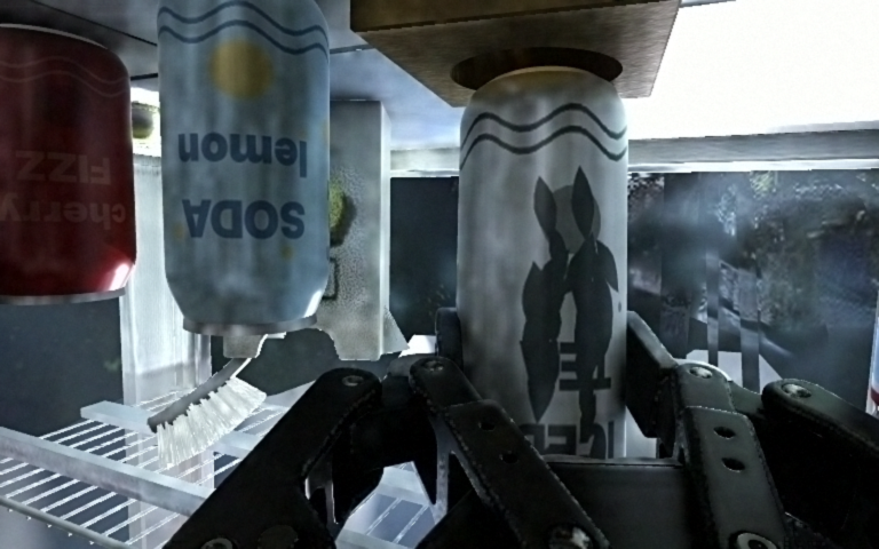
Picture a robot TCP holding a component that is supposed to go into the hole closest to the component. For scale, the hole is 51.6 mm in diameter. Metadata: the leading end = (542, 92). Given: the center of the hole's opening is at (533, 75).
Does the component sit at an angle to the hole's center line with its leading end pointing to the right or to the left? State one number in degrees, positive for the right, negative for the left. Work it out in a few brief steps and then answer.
Leading end at (542, 92)
50 mm back along its center line: (539, 250)
If it were straight, that would be at (536, 251)
The difference has a component of 3.2 px to the right
At about 3.21 px/mm, that's 3.2 / 3.21 = 1.0 mm
Its back end leans asin(1.0 / 50) = 1° that way, so its leading end points to the left
=> -1
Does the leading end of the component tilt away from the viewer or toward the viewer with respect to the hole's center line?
Away
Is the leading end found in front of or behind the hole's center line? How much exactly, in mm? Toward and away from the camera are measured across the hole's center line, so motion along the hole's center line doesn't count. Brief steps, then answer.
Leading end at (542, 92), hole at (533, 75)
Gap along the axis ≈ 4.3 mm
Pushed straight in, it lands at (542, 78)
Its miss has a component of 3.1 px away from the viewer
Scale that way ≈ 0.89 px/mm
Offset = 3.1 / 0.89 = 3.5 mm
=> 3.5 mm behind
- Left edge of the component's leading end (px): (477, 95)
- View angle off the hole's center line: 75 degrees
